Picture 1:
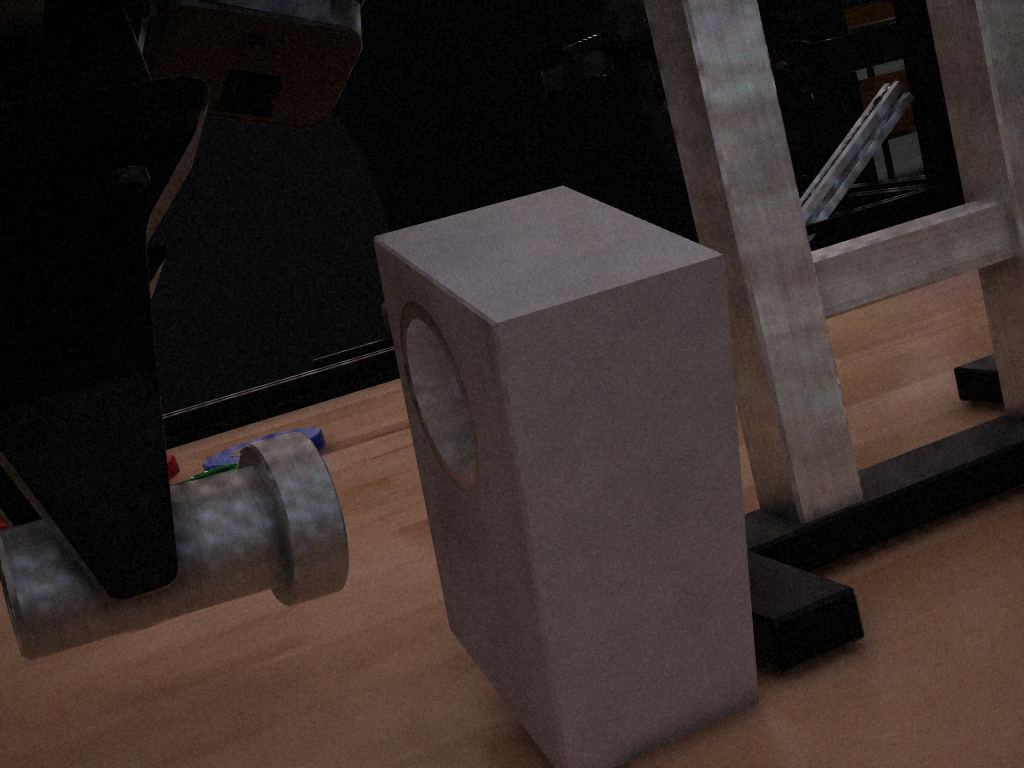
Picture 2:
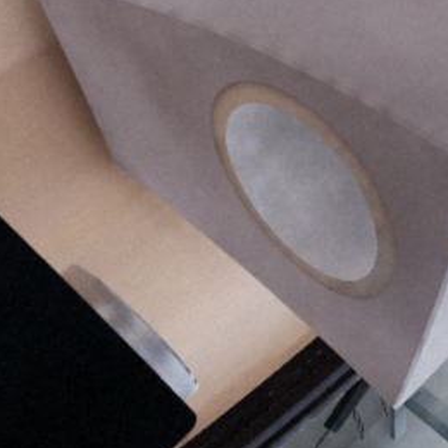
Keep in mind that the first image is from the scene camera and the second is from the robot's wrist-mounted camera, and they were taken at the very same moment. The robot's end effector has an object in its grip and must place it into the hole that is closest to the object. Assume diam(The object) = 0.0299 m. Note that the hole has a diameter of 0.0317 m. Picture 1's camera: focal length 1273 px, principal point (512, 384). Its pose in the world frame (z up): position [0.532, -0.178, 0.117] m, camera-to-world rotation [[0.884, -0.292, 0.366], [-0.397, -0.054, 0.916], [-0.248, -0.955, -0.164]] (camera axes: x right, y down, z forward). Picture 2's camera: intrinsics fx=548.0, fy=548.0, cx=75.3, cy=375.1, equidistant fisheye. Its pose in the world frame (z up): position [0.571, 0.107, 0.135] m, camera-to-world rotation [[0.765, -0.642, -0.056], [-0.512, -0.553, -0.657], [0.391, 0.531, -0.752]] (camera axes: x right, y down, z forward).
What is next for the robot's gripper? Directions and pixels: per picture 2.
Tilt the object's tail end 8° toward the top of the picture, pivoting on its leading end. Shift the object 15.8 mm nearer to the camera. Then guide it straight in.
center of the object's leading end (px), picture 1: (318, 511)
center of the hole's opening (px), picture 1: (437, 397)
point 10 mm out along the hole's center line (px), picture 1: (390, 412)
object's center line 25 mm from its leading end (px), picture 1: (182, 548)
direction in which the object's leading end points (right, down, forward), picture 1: [0.88, -0.22, 0.43]
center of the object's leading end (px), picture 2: (134, 325)
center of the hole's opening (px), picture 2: (296, 195)
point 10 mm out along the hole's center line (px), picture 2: (250, 231)
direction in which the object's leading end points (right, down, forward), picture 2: [0.70, -0.71, -0.03]
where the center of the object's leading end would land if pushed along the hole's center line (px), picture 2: (266, 223)
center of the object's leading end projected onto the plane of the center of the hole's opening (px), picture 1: (470, 459)

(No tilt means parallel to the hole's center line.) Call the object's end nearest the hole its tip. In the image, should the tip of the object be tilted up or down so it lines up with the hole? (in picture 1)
up

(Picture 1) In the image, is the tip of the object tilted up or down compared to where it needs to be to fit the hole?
down
